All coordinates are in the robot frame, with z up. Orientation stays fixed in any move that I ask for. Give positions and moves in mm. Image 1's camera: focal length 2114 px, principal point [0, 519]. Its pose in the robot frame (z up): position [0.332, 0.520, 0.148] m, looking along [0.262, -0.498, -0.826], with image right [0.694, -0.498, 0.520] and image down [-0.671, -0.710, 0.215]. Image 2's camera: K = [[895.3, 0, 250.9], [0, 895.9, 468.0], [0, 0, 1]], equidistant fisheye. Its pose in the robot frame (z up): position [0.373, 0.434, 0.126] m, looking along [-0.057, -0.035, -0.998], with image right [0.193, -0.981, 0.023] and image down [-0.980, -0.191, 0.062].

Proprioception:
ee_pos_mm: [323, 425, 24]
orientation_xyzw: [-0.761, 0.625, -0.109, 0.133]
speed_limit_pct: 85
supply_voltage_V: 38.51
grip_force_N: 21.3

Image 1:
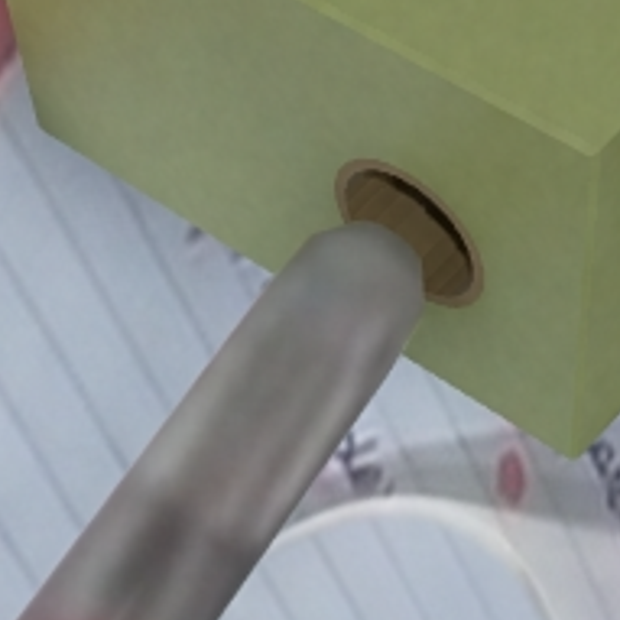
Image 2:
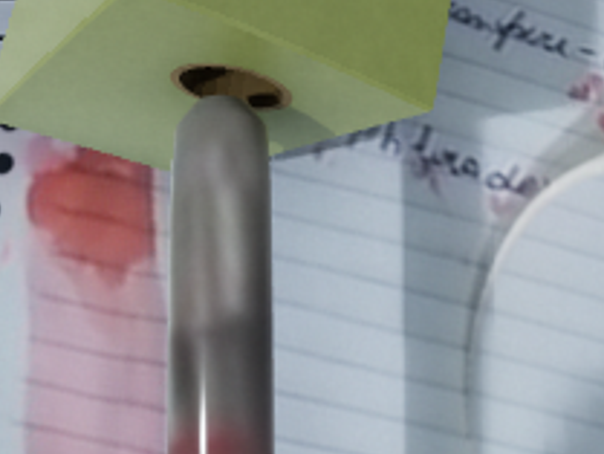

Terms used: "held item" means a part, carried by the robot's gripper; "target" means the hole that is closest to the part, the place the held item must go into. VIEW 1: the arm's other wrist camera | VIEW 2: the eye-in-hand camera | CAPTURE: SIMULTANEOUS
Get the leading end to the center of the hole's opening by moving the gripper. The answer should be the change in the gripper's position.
[2, -1, 0]
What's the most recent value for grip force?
21.3 N
